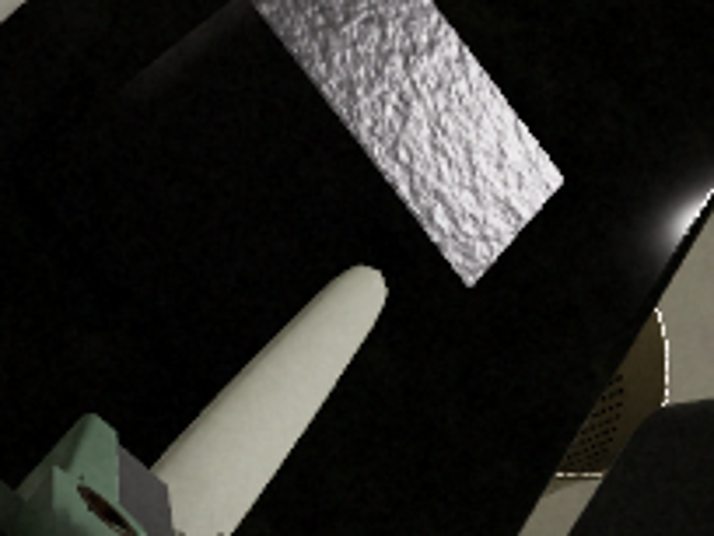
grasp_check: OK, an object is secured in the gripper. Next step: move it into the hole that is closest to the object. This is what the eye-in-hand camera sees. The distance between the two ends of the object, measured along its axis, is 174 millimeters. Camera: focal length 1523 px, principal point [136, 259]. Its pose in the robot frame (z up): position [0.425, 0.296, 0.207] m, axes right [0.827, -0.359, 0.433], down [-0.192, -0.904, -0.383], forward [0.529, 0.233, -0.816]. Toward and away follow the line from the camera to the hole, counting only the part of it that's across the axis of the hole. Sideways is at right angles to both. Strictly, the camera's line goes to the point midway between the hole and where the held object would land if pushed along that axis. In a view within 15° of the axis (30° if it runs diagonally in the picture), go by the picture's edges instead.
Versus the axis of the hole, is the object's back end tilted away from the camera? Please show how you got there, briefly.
Leading end at [377, 272]
30 mm back along its center line: [246, 433]
If it were straight, that would be at [247, 410]
The difference has a component of 19.3 px away from the camera
At about 4.64 px/mm, that's 19.3 / 4.64 = 4.2 mm
Its back end leans asin(4.2 / 30) = 8° that way, so its leading end points toward the camera
Answer: Yes
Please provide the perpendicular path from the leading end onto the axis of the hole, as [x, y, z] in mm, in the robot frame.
[-0.1, 0.3, -5.7]
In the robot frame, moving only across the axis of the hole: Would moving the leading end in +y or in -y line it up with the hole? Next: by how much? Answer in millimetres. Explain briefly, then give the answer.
Move right ≈ -1.2 mm, along [0.41, -0.90, 0.15]
Move away from the camera ≈ 5.6 mm, along [0.06, -0.14, -0.99]
y: -1.2 × -0.9 + 5.6 × -0.14 = 0.3 mm
Answer: 0.3 mm +y
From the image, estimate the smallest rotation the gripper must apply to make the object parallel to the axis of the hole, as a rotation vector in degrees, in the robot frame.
[-3, 7, -5]
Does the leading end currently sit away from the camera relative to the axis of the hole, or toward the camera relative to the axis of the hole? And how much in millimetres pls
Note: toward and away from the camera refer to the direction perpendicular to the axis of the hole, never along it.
5.6 mm toward
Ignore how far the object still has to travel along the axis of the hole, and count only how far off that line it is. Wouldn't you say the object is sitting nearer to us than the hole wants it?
Yes
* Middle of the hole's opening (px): [385, 250]
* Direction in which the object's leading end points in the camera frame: [0.60, -0.65, 0.47]
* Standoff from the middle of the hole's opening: 8.9 mm
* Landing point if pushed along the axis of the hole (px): [411, 235]
